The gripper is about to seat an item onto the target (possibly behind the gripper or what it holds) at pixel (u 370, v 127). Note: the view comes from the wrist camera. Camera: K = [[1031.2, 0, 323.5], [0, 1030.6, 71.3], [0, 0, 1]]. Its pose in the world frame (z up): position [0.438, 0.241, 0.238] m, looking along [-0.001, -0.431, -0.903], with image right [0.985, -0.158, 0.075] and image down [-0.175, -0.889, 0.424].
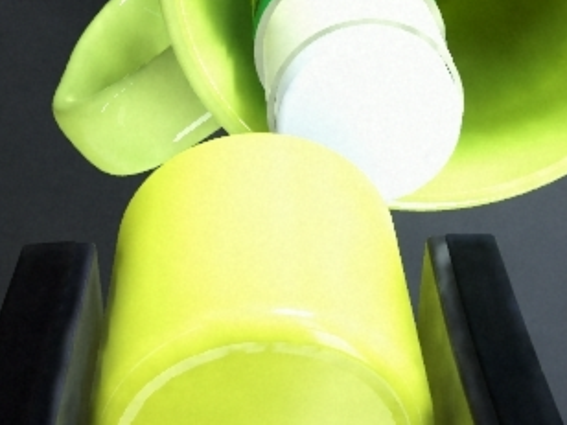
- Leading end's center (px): [257, 252]
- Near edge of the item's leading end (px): [237, 133]
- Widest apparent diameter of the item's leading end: 277 px
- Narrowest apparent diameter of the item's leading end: 227 px
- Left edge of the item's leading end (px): [120, 271]
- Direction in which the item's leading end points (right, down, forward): [-0.07, -0.44, 0.90]
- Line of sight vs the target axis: 29 degrees
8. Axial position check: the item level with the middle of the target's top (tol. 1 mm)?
No
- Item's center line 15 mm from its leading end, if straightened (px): [260, 342]
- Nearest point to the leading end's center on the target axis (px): [395, 230]
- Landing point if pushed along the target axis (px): [254, 146]
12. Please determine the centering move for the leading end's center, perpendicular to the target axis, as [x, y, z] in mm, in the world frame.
[15.5, -0.3, 0.0]
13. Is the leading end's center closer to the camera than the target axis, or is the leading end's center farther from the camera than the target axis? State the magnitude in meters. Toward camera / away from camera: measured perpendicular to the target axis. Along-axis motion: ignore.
0.0005 m farther
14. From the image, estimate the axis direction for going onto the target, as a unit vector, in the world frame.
[0.00, 0.00, -1.00]
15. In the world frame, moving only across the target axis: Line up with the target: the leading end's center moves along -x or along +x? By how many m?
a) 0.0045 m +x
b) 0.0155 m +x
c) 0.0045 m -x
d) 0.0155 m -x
b
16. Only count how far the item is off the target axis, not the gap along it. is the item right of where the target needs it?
no
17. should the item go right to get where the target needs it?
yes
